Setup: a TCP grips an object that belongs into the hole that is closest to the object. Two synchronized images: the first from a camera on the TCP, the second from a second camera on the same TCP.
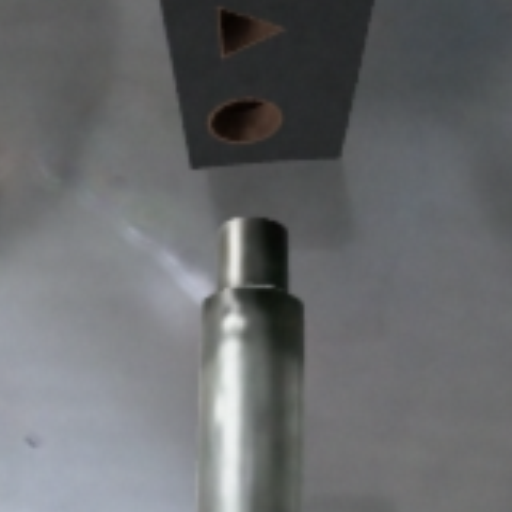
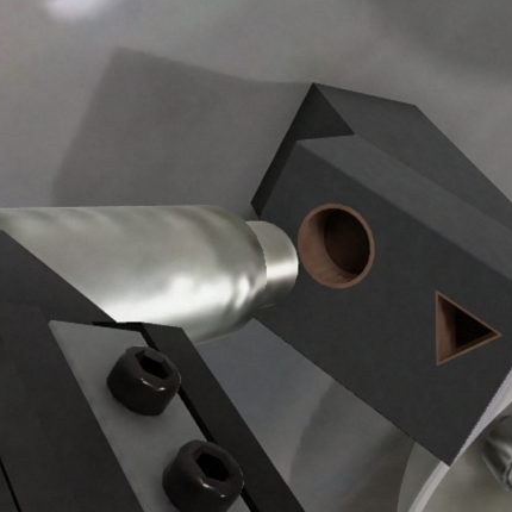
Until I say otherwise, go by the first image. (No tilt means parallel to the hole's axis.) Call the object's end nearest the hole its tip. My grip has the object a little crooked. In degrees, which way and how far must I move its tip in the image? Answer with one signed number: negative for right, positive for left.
7°
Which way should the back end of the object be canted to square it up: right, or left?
It should be canted right.
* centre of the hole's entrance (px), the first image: (244, 121)
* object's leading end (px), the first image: (252, 234)
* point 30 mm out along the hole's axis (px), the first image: (259, 214)
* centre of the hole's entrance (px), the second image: (335, 245)
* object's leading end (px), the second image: (259, 264)
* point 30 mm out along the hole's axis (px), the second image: (268, 269)
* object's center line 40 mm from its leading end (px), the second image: (134, 282)
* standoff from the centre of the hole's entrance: 35.4 mm
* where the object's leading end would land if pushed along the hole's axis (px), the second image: (339, 237)
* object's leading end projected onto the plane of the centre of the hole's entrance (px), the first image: (236, 122)
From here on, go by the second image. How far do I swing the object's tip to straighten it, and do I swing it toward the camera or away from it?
5°, toward the camera
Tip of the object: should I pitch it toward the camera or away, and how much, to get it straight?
Toward, 5°
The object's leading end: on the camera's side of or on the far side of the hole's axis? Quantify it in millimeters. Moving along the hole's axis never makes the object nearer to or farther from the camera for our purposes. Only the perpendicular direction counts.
camera's side, 1.7 mm
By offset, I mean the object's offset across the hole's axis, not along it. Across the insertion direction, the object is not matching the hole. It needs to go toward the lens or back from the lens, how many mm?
Back from the lens, 1.7 mm.
